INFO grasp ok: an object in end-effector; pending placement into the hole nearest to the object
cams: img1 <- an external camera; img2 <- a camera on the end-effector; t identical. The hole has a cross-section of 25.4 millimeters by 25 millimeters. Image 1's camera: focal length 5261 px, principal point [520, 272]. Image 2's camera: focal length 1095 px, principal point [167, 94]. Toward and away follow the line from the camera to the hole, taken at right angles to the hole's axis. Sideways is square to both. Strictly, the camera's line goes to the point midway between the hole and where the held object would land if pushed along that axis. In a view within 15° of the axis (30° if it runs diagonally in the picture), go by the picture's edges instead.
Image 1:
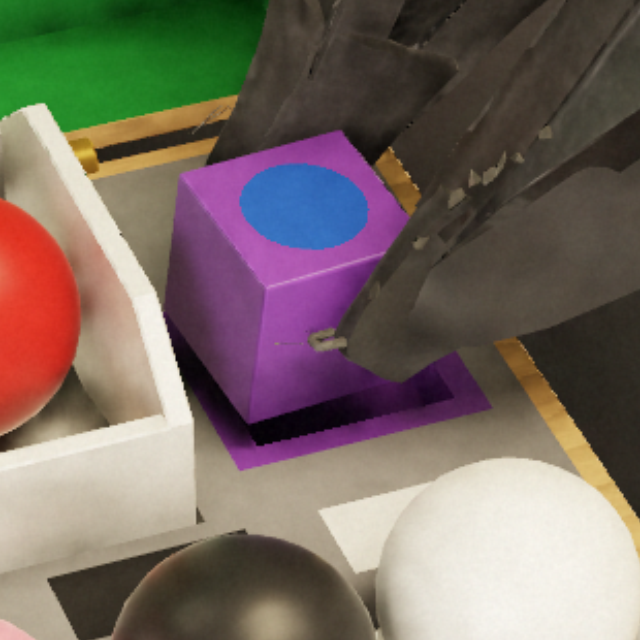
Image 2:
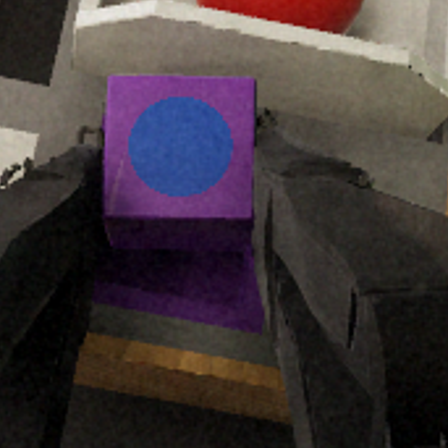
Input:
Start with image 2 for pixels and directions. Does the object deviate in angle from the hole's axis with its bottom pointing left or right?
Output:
right

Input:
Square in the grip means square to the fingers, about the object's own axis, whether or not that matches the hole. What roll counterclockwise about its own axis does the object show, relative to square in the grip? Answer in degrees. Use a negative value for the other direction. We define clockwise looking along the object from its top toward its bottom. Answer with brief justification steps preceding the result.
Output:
Across its bottom, its midline runs from [114, 182] to [248, 185]
Square in the fingers, that would run from [114, 184] to [248, 183]
So it's rolled about 2° clockwise
Answer: -2

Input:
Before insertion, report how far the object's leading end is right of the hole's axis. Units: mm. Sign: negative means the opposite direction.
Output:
-2.1

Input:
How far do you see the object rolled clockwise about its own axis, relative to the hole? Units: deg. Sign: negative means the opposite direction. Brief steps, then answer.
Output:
Across its bottom, its midline runs from [114, 182] to [248, 185]
Matched to the hole, that would run from [115, 172] to [248, 195]
So it's rolled about 9° counterclockwise
Answer: -9

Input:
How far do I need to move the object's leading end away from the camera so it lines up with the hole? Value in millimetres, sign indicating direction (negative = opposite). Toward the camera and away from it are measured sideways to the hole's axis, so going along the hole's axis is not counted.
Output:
-4.4

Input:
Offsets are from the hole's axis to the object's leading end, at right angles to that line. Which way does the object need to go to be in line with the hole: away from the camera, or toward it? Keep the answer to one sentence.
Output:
It needs to go toward the camera.

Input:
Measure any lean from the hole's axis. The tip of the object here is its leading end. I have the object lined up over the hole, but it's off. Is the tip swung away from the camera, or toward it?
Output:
Away from the camera.

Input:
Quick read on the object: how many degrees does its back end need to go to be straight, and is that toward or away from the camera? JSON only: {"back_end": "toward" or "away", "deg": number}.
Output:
{"back_end": "away", "deg": 6}

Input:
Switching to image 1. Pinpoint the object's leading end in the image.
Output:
[285, 344]

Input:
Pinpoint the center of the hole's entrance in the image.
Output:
[319, 361]

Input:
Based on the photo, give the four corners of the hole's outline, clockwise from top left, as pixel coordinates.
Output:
[187, 322], [381, 279], [455, 400], [256, 447]

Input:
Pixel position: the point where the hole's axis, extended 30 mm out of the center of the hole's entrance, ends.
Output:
[317, 158]

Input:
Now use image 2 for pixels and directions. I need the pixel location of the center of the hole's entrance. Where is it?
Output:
[179, 220]

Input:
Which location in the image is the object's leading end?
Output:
[181, 183]

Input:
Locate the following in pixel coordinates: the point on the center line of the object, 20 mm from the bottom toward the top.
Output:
[180, 149]

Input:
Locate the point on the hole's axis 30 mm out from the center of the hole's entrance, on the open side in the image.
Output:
[205, 163]

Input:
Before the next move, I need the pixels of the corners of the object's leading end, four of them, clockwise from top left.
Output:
[117, 118], [249, 121], [248, 252], [111, 249]

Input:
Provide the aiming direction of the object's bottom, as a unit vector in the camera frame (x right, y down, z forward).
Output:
[0.02, 0.33, 0.94]

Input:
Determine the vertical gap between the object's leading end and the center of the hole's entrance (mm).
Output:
4.8 mm

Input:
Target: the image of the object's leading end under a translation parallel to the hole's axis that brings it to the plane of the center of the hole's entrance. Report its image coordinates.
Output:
[177, 192]

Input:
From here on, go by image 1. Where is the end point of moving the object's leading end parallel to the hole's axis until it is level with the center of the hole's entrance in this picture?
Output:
[285, 375]
